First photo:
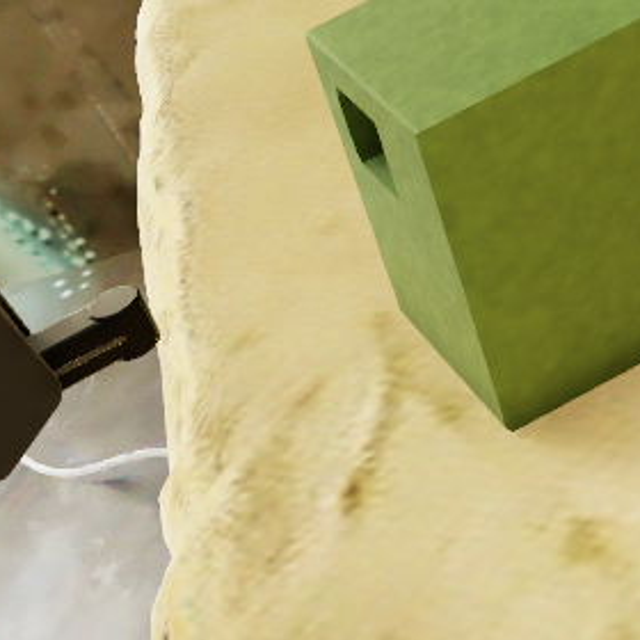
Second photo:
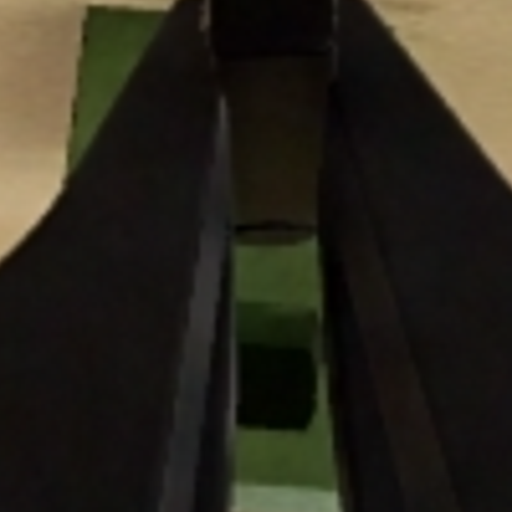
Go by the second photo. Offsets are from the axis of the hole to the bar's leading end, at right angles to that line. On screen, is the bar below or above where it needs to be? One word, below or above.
above
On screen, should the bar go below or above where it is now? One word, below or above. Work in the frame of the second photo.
below
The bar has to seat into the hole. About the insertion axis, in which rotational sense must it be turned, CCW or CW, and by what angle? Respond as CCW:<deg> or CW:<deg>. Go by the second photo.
CW:6
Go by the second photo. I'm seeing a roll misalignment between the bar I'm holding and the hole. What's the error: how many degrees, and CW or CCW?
6° CCW
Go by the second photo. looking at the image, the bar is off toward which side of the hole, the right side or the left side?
the right side
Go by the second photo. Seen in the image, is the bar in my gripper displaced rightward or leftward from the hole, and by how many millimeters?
Rightward, 2.3 mm
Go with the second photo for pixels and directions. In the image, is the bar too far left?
No
